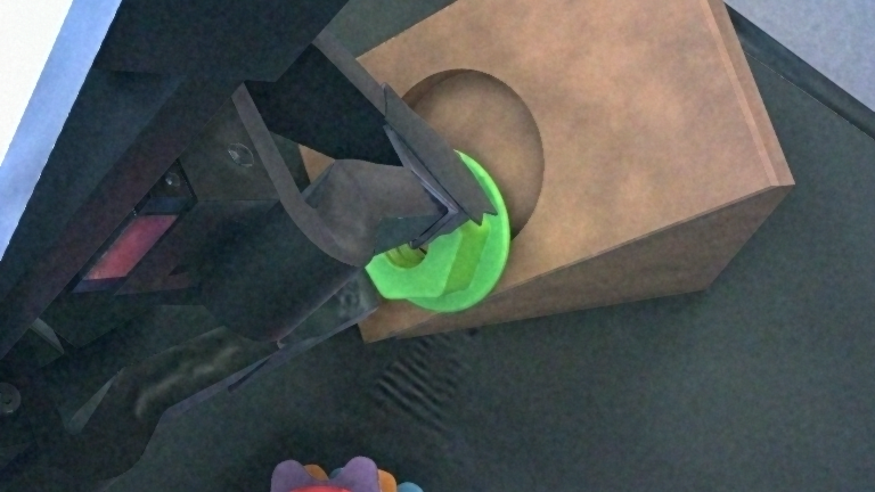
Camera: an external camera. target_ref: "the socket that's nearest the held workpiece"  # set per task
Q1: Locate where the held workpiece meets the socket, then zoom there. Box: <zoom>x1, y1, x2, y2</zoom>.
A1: <zoom>220, 0, 710, 490</zoom>
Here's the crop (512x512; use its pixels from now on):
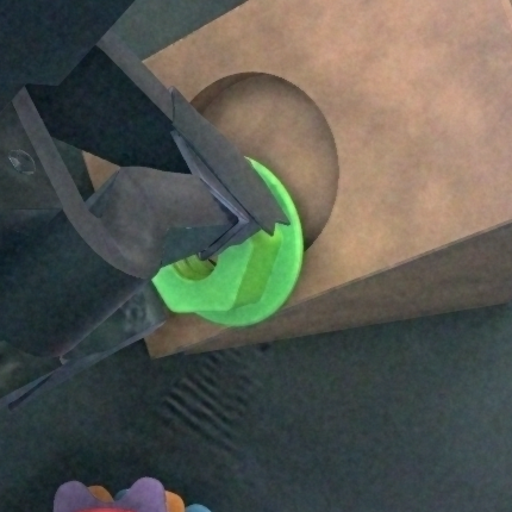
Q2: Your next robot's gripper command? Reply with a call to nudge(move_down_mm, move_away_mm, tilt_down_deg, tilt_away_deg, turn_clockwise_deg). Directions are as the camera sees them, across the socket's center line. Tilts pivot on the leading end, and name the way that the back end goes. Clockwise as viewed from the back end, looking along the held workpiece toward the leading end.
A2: nudge(-13.0, -2.1, -5, -4, 0)
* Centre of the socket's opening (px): x=248, y=172
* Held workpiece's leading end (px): x=229, y=239
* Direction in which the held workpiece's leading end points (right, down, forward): [0.57, -0.16, 0.81]
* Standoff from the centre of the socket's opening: 5 mm
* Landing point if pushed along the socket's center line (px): x=242, y=237
